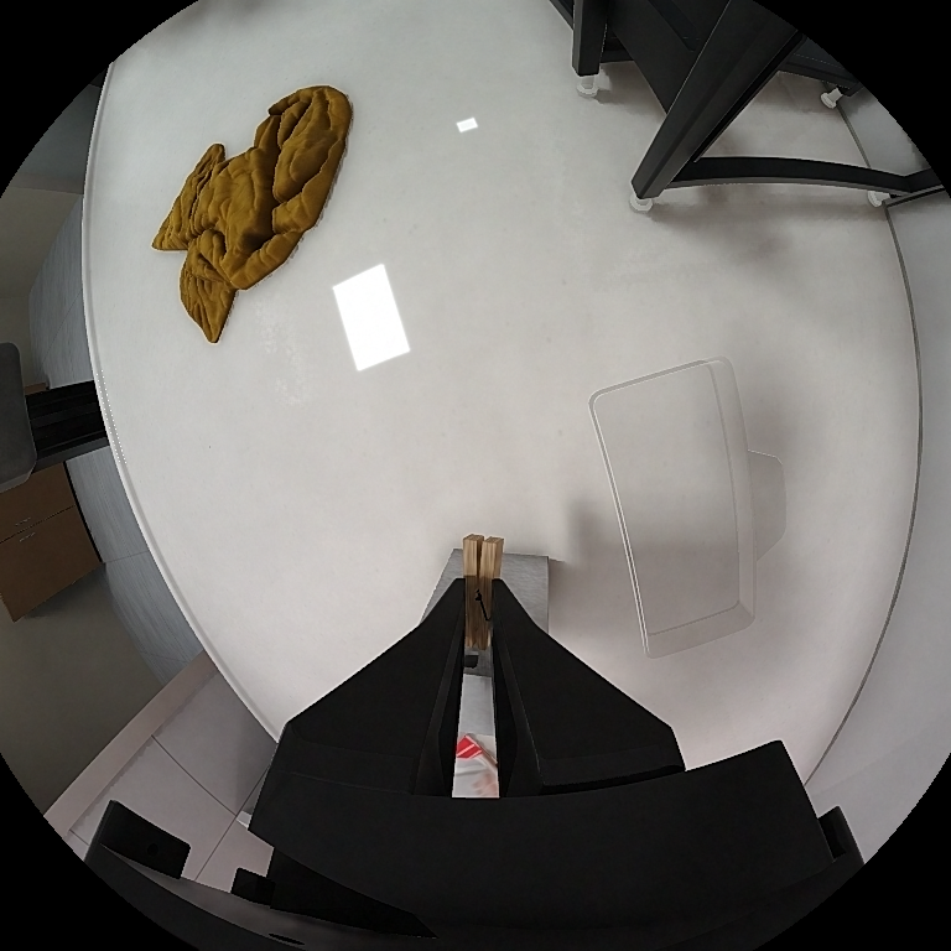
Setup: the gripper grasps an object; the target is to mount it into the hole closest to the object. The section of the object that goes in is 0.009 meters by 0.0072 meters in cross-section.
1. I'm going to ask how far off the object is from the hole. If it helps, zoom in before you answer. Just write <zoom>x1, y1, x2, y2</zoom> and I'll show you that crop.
<zoom>410, 550, 540, 680</zoom>
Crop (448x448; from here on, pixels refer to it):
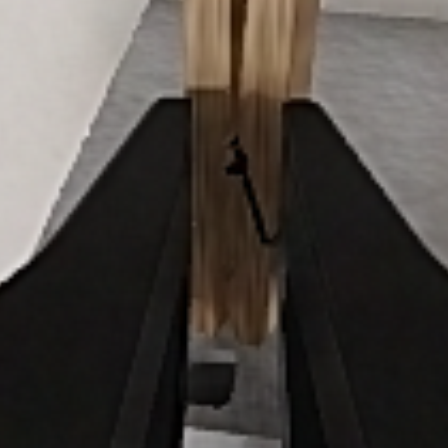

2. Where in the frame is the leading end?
(238, 325)

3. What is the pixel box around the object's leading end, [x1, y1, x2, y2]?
[185, 301, 289, 351]

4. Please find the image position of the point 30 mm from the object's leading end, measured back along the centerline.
(251, 32)

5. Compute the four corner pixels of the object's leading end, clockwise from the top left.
(212, 301), (289, 319), (265, 351), (185, 331)

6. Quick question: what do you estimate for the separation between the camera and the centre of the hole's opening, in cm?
13.2 cm

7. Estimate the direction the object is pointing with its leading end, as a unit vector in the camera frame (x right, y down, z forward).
[-0.04, 0.99, 0.11]

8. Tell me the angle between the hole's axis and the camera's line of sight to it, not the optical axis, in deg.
45 degrees

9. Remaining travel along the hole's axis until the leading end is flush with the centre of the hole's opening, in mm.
6.6 mm

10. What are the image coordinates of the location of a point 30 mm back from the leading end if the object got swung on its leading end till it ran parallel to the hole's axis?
(244, 62)

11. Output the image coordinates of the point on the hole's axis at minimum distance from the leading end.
(184, 326)

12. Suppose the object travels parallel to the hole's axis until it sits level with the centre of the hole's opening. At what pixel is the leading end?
(236, 373)

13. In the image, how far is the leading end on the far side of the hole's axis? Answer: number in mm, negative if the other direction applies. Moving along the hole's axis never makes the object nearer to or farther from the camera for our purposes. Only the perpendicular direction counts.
0.2

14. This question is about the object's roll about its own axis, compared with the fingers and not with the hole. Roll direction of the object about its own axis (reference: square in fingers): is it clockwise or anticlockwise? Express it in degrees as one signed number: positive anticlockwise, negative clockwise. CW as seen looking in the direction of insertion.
-22

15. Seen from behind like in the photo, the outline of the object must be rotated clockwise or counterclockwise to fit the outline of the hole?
counterclockwise

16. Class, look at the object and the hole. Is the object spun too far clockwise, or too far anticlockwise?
clockwise

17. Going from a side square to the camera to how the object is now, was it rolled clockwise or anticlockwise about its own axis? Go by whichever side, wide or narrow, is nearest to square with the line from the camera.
Clockwise

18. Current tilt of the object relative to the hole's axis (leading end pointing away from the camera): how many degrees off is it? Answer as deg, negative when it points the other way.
-12

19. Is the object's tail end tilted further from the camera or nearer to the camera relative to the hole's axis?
Further
